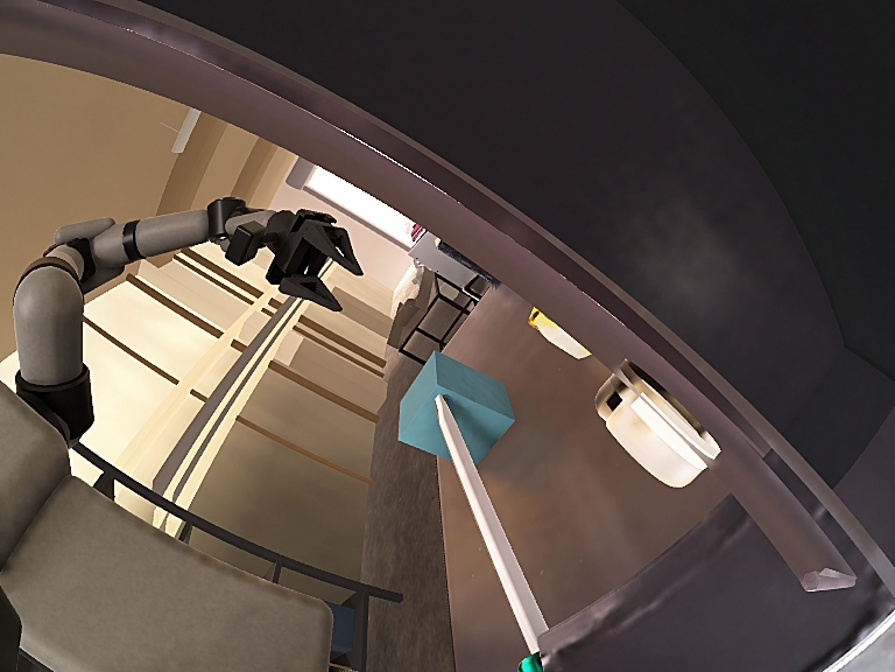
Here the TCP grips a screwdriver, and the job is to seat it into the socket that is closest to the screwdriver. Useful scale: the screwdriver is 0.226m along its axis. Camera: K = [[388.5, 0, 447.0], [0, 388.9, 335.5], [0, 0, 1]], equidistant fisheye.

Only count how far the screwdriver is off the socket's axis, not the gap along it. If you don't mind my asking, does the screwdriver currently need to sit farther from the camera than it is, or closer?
farther

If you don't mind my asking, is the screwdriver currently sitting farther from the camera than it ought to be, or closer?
closer

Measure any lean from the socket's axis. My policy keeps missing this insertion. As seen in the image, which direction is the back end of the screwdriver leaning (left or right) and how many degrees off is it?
Right, 9 degrees
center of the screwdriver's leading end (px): (437, 397)
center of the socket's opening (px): (444, 405)
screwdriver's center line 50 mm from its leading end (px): (462, 465)
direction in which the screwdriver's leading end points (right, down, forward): [-0.23, -0.43, 0.88]
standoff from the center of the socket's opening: 4.8 mm
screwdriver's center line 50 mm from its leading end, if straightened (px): (442, 468)
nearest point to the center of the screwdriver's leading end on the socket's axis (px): (445, 410)
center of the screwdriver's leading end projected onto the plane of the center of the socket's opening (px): (436, 392)
